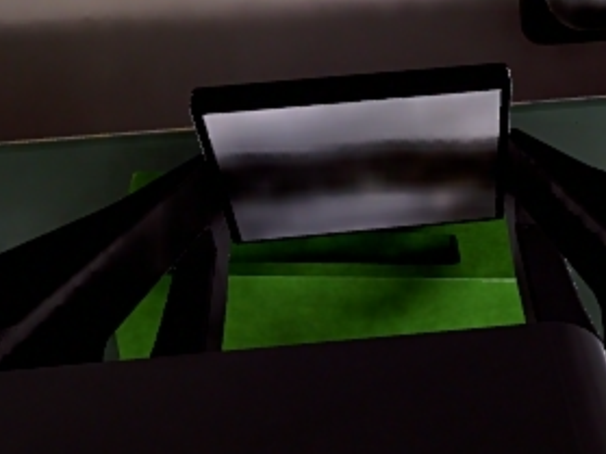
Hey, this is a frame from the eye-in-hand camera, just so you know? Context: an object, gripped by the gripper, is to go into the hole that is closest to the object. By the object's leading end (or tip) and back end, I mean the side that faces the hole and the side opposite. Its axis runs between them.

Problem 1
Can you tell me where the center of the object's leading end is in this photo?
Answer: [369, 223]
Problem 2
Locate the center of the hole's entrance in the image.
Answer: [319, 246]
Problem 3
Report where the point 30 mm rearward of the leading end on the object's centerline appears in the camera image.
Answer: [353, 100]
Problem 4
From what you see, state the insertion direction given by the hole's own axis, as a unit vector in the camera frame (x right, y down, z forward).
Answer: [-0.13, 0.75, 0.65]
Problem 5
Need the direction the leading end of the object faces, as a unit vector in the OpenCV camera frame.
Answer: [0.02, 0.67, 0.74]
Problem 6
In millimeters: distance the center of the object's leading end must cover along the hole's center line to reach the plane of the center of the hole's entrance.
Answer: 5.0 mm
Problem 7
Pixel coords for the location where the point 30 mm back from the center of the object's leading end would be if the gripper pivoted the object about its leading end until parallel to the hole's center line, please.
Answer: [381, 88]
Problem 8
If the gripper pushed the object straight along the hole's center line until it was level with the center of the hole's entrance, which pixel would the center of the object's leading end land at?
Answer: [368, 242]
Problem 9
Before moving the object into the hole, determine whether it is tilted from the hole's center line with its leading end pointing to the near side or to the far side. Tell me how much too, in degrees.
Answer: Far side, 7 deg
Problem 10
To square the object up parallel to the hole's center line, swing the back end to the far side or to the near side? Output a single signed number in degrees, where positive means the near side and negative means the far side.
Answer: -7
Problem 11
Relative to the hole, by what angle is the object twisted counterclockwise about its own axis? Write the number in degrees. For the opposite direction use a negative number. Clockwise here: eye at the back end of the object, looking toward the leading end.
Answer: 0
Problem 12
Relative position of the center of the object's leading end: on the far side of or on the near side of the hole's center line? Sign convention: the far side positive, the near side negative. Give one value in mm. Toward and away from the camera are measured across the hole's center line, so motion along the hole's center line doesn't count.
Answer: 2.1
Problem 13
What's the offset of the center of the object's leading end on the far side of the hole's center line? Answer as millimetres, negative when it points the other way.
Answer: 2.1
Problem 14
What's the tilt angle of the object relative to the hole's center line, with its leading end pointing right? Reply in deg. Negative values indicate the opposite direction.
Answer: 9
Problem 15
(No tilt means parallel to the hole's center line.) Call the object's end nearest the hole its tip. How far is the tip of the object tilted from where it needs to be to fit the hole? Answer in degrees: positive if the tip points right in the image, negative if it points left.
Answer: +9°
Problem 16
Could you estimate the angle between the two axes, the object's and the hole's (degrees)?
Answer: 11 deg
